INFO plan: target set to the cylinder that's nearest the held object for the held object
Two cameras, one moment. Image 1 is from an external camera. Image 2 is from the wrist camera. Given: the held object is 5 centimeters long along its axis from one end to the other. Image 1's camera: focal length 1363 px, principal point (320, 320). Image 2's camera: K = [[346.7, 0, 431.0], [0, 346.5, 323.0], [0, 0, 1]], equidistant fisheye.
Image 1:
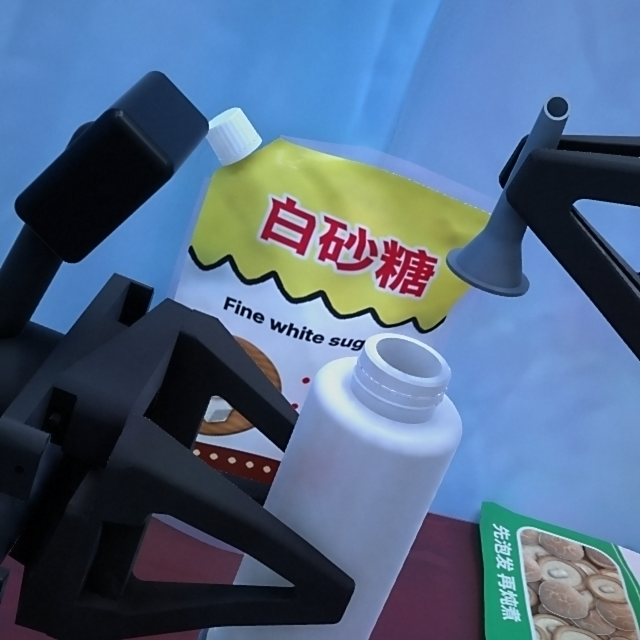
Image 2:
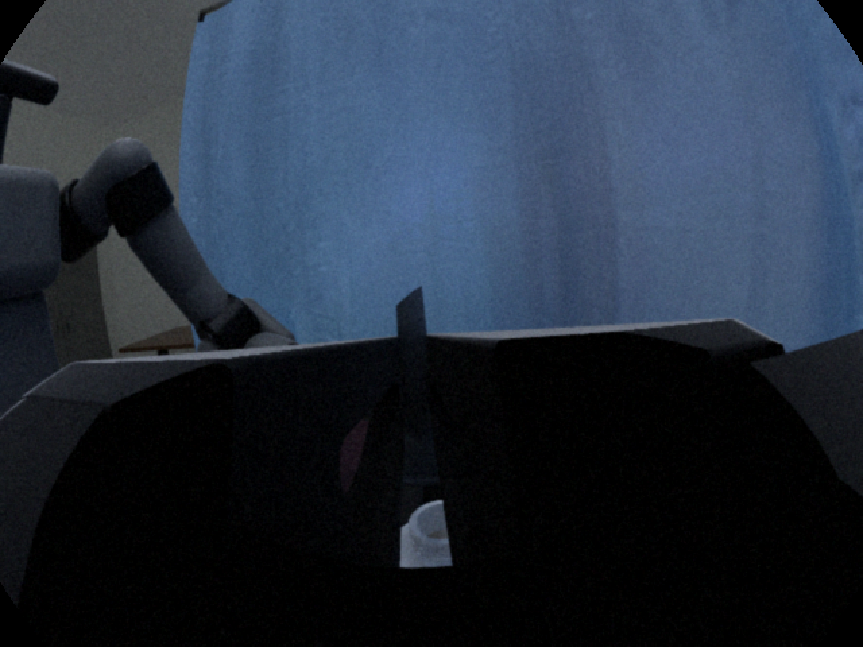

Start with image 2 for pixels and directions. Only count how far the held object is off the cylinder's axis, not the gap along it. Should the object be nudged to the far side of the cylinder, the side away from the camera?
Yes

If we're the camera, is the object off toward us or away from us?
toward us

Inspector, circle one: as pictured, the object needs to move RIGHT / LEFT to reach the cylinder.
Right

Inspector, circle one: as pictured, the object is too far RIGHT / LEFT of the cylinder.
Left
